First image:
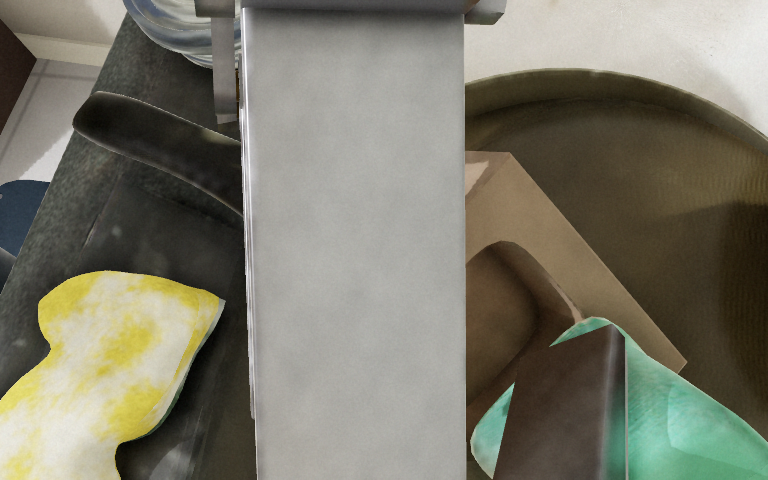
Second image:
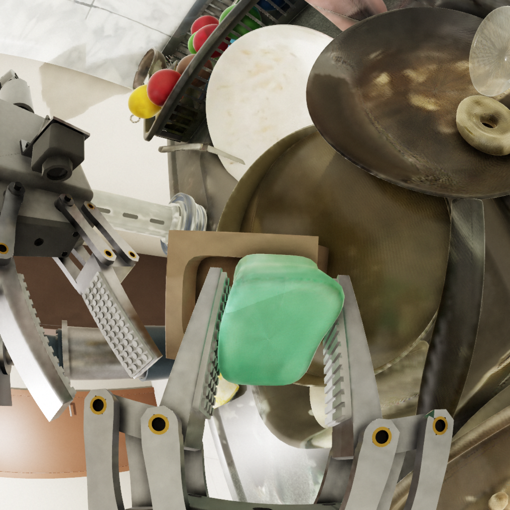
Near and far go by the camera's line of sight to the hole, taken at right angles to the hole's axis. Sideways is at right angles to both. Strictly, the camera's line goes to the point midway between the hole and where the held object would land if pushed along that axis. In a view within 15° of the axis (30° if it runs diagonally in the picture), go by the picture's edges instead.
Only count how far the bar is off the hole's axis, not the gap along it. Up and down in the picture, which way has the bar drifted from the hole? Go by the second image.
Up
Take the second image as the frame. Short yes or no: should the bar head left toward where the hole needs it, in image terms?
Yes
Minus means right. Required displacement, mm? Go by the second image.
27.5 mm
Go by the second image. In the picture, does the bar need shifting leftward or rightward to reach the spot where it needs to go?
It needs shifting leftward.
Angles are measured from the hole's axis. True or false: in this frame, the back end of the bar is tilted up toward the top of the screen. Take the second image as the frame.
False
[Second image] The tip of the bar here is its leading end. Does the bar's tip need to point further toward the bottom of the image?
Yes
